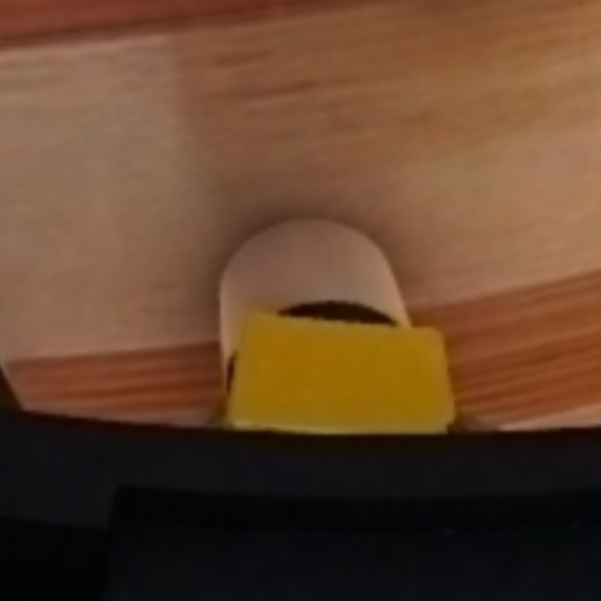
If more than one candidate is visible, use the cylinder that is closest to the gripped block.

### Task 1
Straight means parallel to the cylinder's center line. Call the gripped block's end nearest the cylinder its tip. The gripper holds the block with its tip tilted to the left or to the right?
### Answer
The tip is tilted to the right.

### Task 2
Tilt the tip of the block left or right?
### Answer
Left

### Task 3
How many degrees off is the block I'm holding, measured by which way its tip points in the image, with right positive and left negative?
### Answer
7°
